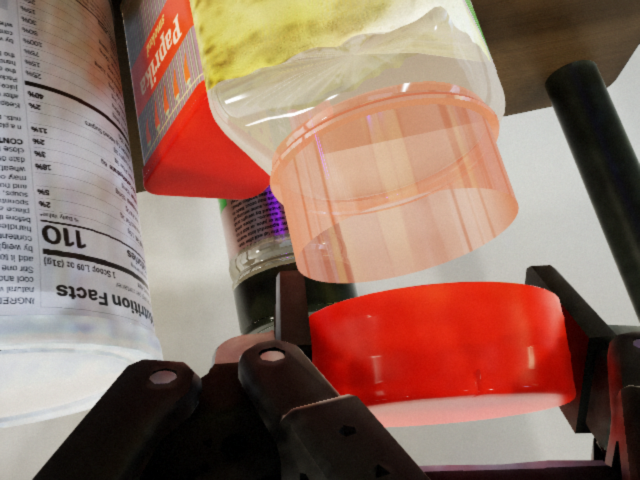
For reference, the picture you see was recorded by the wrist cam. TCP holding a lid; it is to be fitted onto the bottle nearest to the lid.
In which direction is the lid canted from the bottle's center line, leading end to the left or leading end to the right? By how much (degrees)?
right, 9°

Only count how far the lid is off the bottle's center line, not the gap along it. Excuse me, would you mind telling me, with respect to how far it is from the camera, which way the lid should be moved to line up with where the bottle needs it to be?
Nearer the camera

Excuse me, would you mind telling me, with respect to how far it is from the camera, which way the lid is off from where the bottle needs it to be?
Too far from the camera

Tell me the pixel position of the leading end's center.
[427, 318]

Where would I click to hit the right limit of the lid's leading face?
[559, 303]

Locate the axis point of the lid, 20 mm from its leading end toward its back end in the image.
[439, 412]

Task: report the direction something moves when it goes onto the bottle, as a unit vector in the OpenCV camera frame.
[-0.22, -0.91, 0.36]

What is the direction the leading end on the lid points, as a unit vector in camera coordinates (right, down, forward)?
[-0.07, -0.94, 0.35]

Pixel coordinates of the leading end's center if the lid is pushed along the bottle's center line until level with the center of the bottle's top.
[388, 182]

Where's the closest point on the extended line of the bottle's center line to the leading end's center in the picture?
[426, 309]
